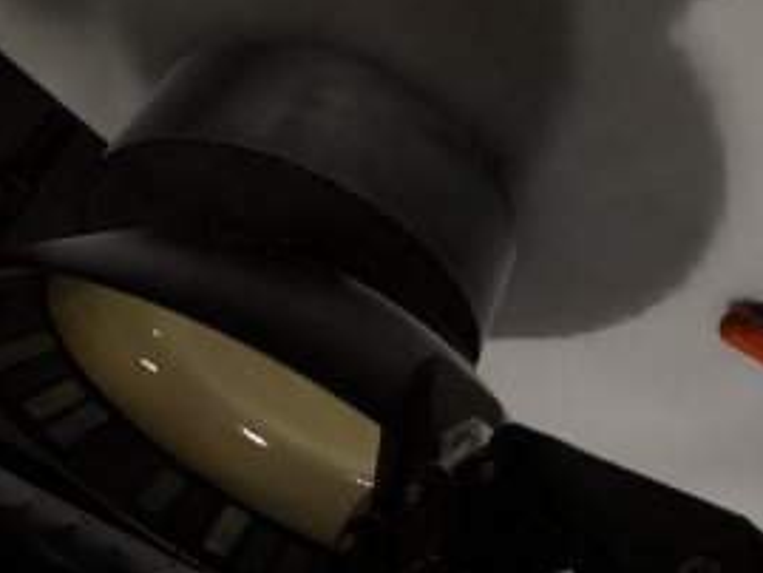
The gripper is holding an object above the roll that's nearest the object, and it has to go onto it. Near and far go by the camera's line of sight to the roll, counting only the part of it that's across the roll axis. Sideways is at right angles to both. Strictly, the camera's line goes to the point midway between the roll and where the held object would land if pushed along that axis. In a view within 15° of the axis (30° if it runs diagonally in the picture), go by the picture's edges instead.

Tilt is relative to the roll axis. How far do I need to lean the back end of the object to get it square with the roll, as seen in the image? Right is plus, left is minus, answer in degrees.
7°

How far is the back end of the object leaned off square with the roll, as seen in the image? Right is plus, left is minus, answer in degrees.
-7°

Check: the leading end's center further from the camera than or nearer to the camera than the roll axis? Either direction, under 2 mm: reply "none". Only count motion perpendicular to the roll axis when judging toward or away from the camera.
nearer

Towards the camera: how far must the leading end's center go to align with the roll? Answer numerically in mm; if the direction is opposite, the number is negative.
-12.8
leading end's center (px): [347, 343]
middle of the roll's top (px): [276, 295]
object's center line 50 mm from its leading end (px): [267, 475]
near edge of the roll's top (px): [323, 177]
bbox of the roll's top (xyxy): [78, 142, 478, 409]
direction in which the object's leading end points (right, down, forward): [0.40, -0.68, 0.61]
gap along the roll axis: 11.9 mm
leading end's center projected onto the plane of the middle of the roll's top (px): [360, 314]
